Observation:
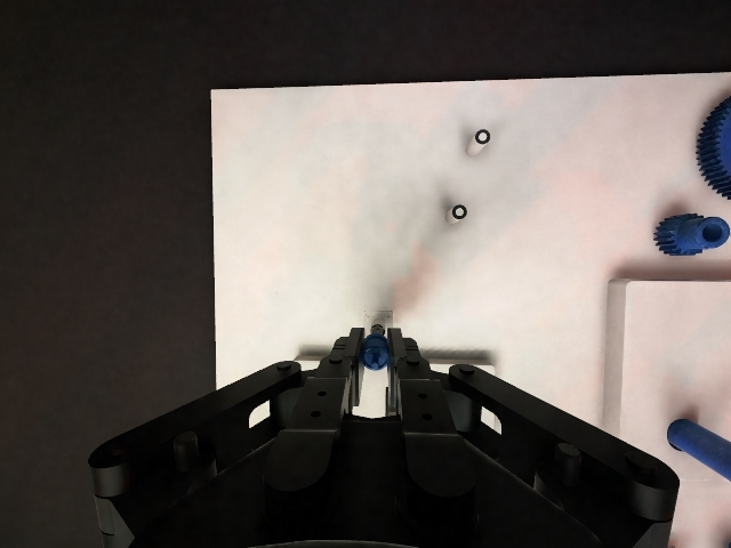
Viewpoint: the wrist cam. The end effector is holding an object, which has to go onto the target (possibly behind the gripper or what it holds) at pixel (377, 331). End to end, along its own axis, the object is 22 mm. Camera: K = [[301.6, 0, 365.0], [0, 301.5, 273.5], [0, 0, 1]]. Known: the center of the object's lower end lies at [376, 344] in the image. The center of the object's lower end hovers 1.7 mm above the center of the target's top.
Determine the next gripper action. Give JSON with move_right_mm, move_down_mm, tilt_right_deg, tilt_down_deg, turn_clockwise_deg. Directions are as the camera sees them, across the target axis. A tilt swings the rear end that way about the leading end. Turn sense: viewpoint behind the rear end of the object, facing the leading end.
{"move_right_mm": 0.8, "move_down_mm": -6.8, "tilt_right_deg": -1, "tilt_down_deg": -11, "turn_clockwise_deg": 0}
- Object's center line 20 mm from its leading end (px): [375, 363]
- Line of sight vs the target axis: 13°
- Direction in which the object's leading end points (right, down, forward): [0.05, -0.23, 0.97]
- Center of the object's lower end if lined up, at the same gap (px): [377, 332]
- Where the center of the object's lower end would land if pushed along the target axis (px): [376, 343]
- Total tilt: 11°
